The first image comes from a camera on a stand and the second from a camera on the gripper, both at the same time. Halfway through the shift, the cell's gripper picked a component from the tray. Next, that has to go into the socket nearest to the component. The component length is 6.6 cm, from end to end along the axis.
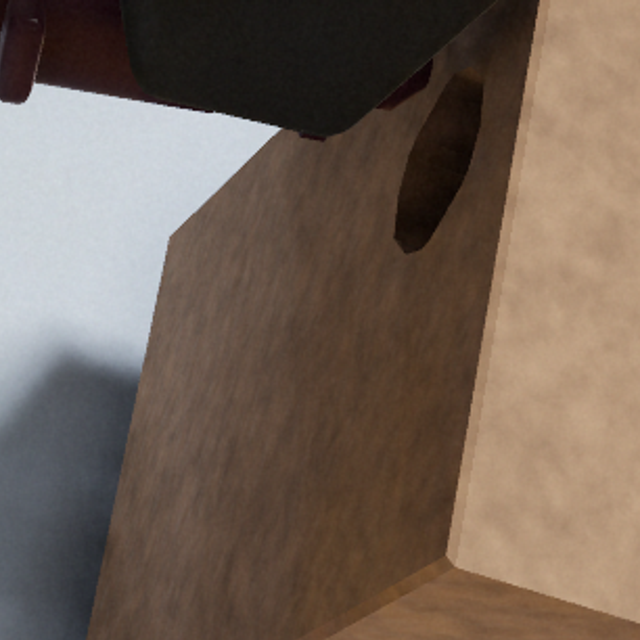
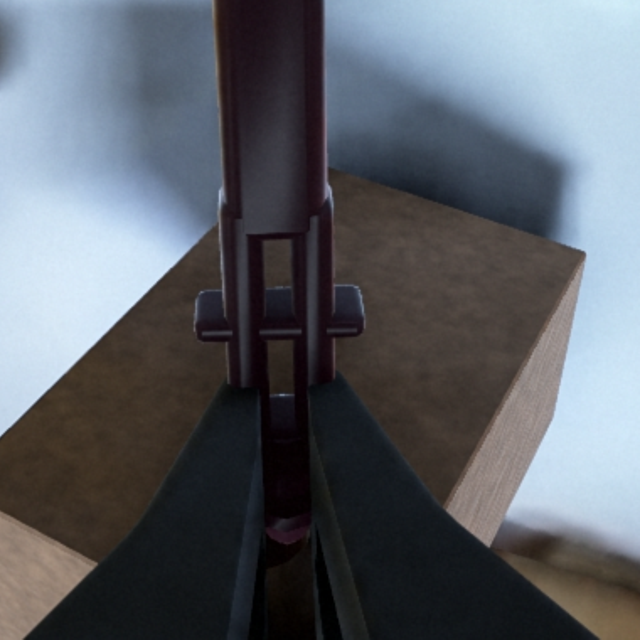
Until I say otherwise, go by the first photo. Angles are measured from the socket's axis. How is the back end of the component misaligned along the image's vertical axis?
Tilted down
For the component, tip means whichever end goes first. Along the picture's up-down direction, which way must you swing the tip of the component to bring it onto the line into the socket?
Downward
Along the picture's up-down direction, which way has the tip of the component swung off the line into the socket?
Upward
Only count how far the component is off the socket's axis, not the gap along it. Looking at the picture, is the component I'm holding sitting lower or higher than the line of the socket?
higher
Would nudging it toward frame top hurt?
Yes
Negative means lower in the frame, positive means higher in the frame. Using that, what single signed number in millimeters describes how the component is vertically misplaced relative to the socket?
+5.2 mm
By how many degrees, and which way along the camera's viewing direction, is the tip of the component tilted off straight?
4° toward the camera
